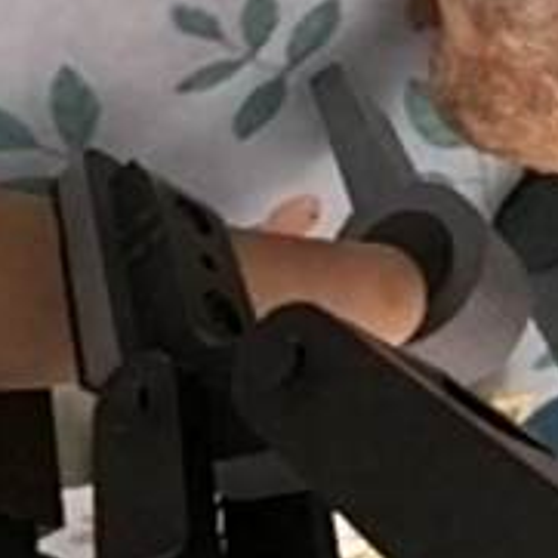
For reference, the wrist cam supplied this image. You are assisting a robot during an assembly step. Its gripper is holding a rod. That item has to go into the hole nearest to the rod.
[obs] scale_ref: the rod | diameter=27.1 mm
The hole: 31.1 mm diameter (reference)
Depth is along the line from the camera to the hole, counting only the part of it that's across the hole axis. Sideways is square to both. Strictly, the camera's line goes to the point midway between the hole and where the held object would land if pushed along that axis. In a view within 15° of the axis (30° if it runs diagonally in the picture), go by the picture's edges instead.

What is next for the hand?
Swing the rod's back end 12.7 degrees up in the image and 16.5 degrees farther from the camera, pivoting on its leading end. Shift the rod 11 mm up in the image and 9 mm farther from the camera. Then slide it straight in.
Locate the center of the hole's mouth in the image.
(401, 262)
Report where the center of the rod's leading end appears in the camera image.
(376, 298)
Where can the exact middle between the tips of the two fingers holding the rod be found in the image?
(50, 286)
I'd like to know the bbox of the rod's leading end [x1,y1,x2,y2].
[328, 245, 426, 351]
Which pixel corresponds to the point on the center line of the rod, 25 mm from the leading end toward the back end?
(336, 299)
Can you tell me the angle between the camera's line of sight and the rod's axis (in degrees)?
21.7
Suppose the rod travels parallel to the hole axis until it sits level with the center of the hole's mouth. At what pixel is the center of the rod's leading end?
(393, 311)
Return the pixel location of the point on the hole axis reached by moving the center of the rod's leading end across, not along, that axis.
(384, 247)
